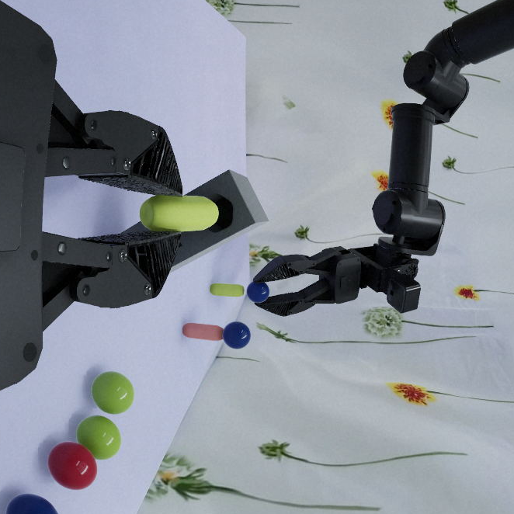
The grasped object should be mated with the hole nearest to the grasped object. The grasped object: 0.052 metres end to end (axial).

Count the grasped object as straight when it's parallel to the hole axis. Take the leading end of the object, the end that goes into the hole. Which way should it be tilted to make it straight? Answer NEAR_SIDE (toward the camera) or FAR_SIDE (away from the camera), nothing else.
FAR_SIDE
